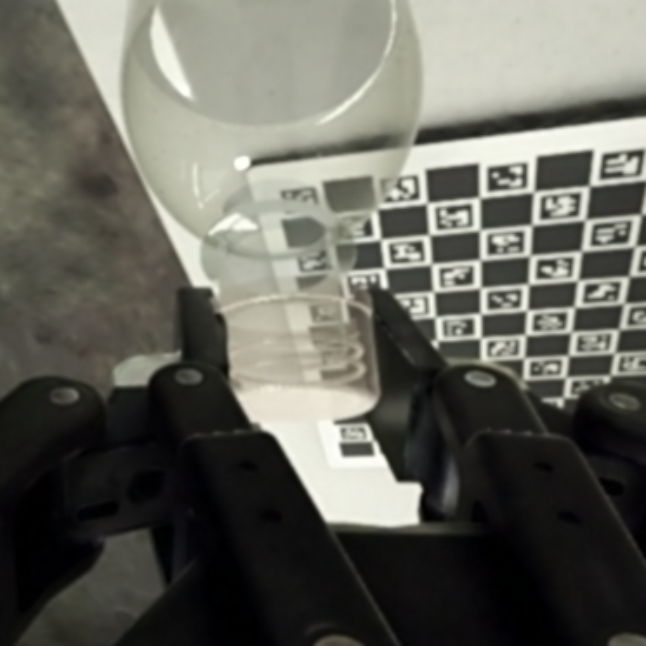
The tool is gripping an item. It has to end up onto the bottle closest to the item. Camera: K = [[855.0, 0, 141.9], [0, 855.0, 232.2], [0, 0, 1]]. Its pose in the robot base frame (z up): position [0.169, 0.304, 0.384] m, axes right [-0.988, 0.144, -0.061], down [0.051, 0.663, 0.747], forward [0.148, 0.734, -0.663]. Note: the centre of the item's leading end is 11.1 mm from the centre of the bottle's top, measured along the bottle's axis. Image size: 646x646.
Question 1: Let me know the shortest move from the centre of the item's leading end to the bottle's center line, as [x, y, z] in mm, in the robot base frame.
[1.5, 0.6, 0.0]
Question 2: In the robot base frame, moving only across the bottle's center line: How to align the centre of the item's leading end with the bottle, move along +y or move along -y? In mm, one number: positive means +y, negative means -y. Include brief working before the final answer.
Move right ≈ -1.5 mm, along [-1.00, -0.01, 0.00]
Move farther from the camera ≈ 0.6 mm, along [-0.01, 1.00, 0.00]
y: -1.5 × -0.01 + 0.6 × 1.0 = 0.6 mm
Answer: +0.6
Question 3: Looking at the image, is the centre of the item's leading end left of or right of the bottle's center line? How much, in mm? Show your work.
Leading end at (288, 305), bottle at (277, 263)
Gap along the axis ≈ 11.1 mm
Pushed straight on, it lands at (285, 261)
Its miss has a component of 7.8 px right
Scale that way ≈ 5.06 px/mm
Offset = 7.8 / 5.06 = 1.5 mm
Answer: 1.5 mm right
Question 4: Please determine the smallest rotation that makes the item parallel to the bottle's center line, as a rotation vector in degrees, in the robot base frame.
[17, 1, 0]
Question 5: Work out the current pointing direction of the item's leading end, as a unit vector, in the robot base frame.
[0.01, -0.30, -0.95]
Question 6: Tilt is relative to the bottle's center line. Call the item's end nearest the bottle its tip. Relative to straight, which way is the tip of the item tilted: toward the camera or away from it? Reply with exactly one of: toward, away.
toward
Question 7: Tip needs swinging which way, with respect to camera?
Away from the camera.
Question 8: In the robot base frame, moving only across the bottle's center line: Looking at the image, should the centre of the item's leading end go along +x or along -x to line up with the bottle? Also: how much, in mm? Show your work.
Move right ≈ -1.5 mm, along [-1.00, -0.01, 0.00]
Move farther from the camera ≈ 0.6 mm, along [-0.01, 1.00, 0.00]
x: -1.5 × -1.0 + 0.6 × -0.01 = 1.5 mm
Answer: 1.5 mm +x
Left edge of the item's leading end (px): (207, 310)
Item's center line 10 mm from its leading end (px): (291, 356)
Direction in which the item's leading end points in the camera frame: [0.01, -0.91, 0.42]
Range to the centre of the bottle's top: 17.4 cm
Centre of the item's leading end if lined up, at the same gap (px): (280, 308)
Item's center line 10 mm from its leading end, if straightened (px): (290, 349)
